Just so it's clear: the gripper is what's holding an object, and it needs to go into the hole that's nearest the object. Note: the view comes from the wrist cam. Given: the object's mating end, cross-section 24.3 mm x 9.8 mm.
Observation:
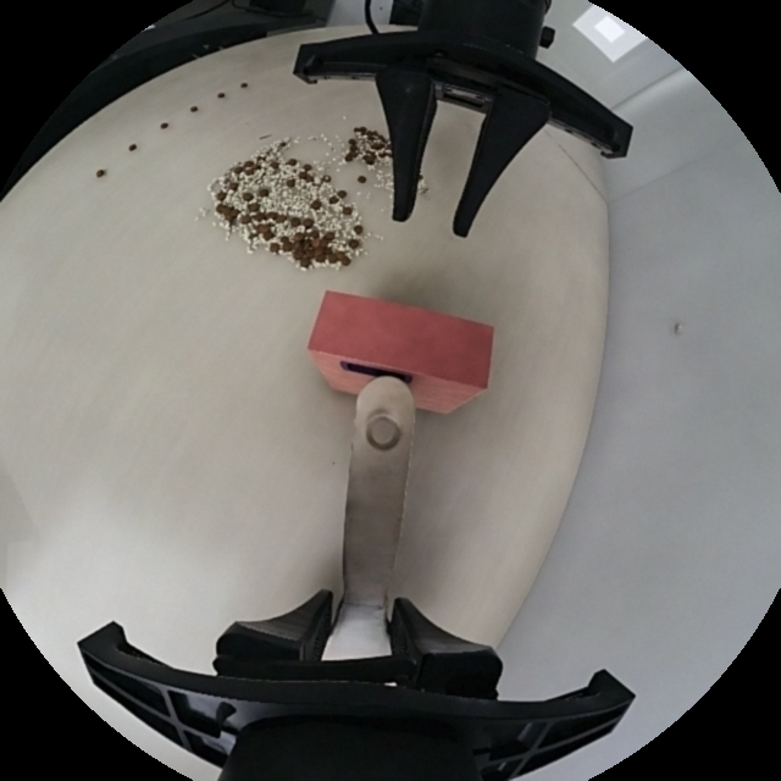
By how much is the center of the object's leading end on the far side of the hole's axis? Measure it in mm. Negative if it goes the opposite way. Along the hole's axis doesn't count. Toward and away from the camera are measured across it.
-8.4

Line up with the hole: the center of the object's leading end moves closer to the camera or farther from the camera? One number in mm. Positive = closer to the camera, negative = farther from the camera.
-8.4

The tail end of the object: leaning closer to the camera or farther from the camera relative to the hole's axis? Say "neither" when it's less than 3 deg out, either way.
Farther

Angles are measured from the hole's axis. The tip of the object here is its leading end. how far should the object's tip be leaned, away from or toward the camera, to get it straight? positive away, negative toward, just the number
+5°

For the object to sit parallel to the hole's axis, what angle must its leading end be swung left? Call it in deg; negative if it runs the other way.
-6

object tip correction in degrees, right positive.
6
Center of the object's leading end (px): (389, 376)
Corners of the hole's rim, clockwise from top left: (346, 362), (406, 375), (403, 382), (348, 370)
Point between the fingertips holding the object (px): (362, 612)
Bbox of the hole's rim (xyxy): [346, 362, 406, 382]
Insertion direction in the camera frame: [0.21, -0.95, 0.22]
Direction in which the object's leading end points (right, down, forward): [0.11, -0.99, 0.12]
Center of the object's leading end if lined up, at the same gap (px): (374, 378)
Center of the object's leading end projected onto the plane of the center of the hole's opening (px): (390, 370)
